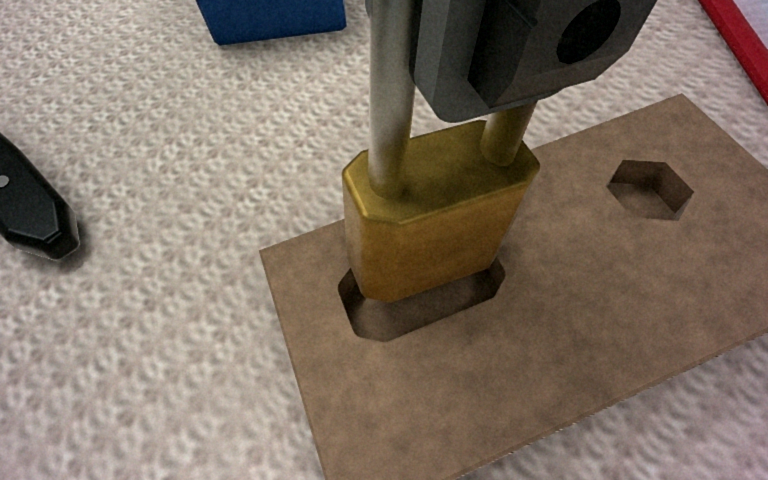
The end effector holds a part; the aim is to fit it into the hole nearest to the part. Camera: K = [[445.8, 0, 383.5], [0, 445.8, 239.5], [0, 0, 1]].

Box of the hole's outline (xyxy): [339, 227, 504, 340]
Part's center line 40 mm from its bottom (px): (450, 131)
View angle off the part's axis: 31°
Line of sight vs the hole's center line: 25°
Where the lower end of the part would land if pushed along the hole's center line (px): (423, 259)

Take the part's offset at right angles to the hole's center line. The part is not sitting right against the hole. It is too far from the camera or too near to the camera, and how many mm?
Too far from the camera, by 5.6 mm.

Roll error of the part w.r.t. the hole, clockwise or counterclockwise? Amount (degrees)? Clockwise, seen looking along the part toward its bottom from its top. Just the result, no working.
0°

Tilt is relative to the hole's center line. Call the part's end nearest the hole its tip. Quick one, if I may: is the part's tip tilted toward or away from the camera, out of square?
Toward

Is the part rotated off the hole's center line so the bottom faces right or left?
Left

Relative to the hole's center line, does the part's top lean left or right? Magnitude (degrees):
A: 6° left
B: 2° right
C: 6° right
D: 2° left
C
